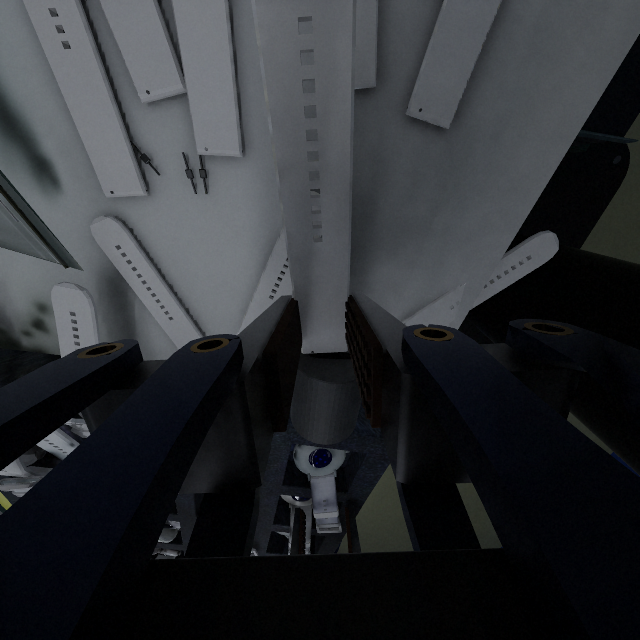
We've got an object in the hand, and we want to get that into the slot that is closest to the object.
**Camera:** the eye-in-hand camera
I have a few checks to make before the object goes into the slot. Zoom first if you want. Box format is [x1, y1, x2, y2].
[210, 180, 450, 420]
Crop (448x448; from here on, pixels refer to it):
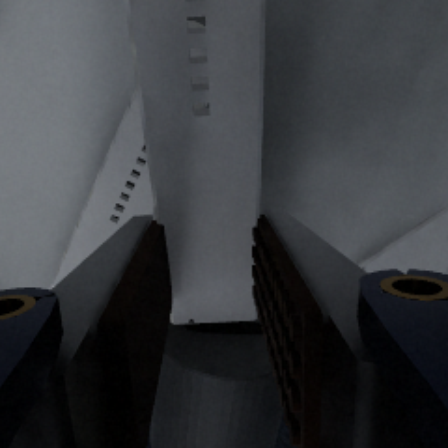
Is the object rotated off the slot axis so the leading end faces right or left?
Right
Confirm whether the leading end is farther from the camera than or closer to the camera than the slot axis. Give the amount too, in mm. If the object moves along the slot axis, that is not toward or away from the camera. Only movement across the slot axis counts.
1.3 mm closer
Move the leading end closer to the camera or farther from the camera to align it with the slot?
Farther
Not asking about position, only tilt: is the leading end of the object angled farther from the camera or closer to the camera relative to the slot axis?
Farther
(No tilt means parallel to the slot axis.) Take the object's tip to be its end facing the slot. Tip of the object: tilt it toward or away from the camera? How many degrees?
Toward, 12°
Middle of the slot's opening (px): [226, 327]
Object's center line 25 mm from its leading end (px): [209, 241]
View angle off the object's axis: 42°
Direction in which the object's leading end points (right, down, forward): [0.05, 0.76, 0.65]
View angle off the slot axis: 53°
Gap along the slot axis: 2.8 mm
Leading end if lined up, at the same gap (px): [228, 318]
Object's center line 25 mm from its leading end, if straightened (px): [224, 230]
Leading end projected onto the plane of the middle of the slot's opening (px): [212, 328]
